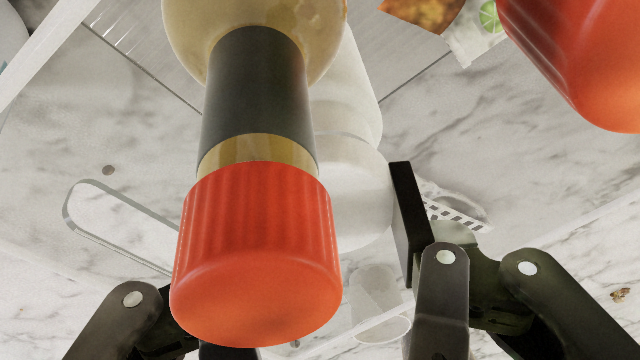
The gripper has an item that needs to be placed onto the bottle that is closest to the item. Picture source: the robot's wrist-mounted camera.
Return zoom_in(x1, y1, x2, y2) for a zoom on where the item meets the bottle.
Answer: zoom_in(200, 50, 420, 270)
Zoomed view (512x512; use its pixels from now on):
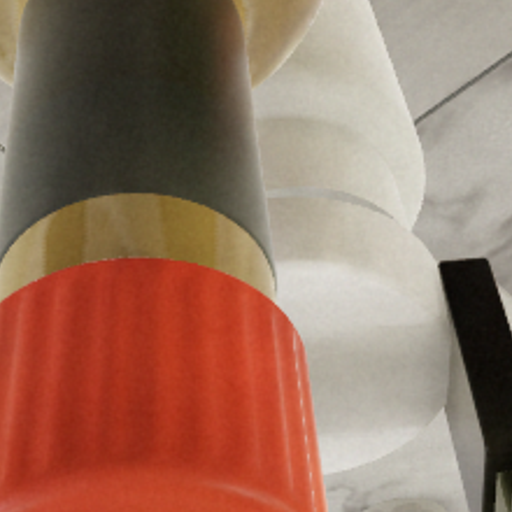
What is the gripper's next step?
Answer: Tilt the item's tail end 3.7° right, pivoting on its leading end. Move the item 0.09 cm right and 0.18 cm to the far side. Then guide it straight on.
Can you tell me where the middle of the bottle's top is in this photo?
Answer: (290, 291)
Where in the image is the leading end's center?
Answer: (288, 314)
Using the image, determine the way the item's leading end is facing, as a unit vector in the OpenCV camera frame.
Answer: [-0.05, -0.71, 0.70]
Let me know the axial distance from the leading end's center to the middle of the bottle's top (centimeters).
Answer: 0.66
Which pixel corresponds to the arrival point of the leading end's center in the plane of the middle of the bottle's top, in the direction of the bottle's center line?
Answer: (283, 284)
